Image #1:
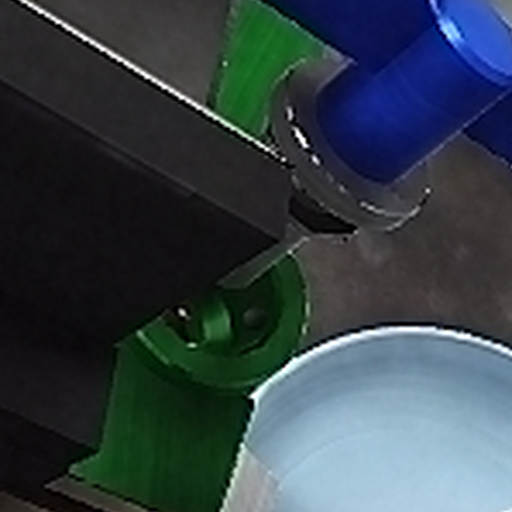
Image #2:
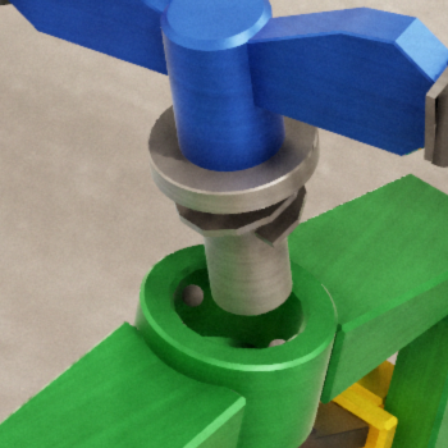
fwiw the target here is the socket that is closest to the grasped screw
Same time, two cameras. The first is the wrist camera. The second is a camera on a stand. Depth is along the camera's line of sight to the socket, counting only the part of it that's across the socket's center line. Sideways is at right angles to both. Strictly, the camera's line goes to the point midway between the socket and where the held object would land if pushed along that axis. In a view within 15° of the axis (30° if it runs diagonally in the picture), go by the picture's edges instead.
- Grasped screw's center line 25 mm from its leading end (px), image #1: x=332, y=157
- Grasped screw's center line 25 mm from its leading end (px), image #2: x=235, y=165
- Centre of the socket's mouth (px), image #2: x=239, y=302
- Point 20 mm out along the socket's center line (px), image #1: x=284, y=226
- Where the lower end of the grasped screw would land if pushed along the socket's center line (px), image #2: x=248, y=315
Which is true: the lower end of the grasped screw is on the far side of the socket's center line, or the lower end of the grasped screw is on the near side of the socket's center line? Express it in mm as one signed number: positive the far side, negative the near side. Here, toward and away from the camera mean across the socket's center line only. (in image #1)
0
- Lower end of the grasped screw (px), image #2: x=252, y=294
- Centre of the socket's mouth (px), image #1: x=215, y=284
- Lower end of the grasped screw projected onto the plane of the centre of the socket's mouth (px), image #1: x=200, y=267
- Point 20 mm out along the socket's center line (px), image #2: x=261, y=195
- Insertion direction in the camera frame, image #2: [-0.14, 0.78, 0.61]
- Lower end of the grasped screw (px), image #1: x=213, y=256
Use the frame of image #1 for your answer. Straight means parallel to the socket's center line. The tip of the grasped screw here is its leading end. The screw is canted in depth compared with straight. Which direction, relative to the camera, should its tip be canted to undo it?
Away from the camera
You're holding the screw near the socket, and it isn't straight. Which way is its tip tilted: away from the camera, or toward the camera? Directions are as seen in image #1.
toward
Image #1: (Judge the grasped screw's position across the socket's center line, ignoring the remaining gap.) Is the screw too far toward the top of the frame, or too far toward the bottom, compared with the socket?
Too far toward the top
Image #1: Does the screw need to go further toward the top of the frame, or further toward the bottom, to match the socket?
Further toward the bottom
